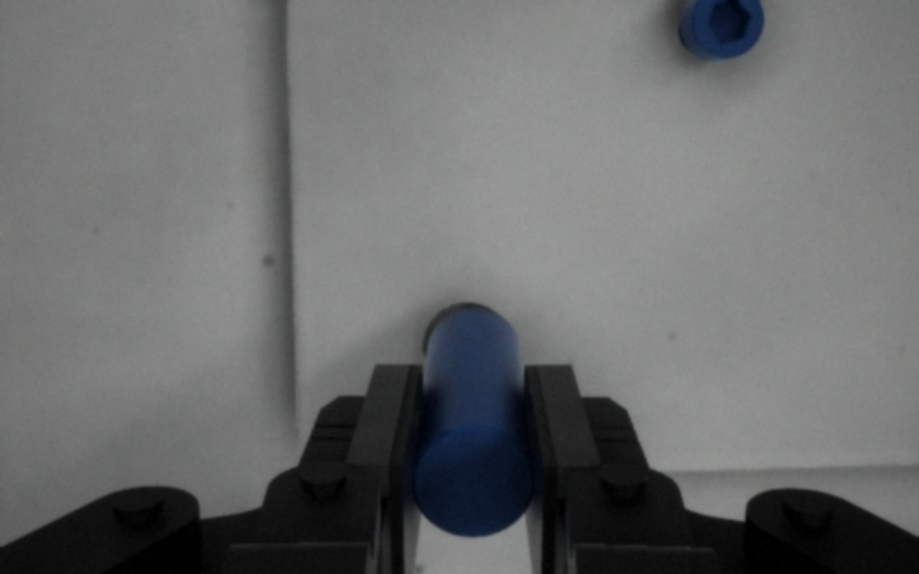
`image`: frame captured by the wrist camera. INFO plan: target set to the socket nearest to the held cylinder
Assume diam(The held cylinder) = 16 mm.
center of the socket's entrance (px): [467, 347]
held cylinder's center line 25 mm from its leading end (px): [473, 407]
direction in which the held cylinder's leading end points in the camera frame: [0.01, -0.28, 0.96]

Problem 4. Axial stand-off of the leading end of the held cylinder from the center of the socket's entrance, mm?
Unclear from nearly end-on: probably 10 to 31 mm. A look from the side would settle it.
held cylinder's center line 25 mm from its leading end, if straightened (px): [489, 380]
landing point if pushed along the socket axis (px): [466, 337]
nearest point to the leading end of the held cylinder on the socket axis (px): [474, 361]

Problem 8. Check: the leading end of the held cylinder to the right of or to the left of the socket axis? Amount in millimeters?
left, 0.1 mm

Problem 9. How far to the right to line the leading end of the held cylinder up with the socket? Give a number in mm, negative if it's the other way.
0.1

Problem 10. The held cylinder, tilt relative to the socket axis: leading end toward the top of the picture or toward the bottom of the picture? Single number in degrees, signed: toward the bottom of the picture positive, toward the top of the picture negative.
-9

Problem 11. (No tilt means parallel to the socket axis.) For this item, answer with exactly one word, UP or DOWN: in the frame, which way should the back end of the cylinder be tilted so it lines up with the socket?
UP

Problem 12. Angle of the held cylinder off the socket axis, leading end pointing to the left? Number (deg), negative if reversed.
-5

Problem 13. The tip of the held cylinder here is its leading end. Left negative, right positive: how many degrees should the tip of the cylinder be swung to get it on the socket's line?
-5°

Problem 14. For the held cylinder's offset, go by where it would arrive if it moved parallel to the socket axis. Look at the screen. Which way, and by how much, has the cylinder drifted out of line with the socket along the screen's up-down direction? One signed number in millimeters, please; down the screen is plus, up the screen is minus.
-2.0 mm

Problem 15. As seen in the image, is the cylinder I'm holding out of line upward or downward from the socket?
upward
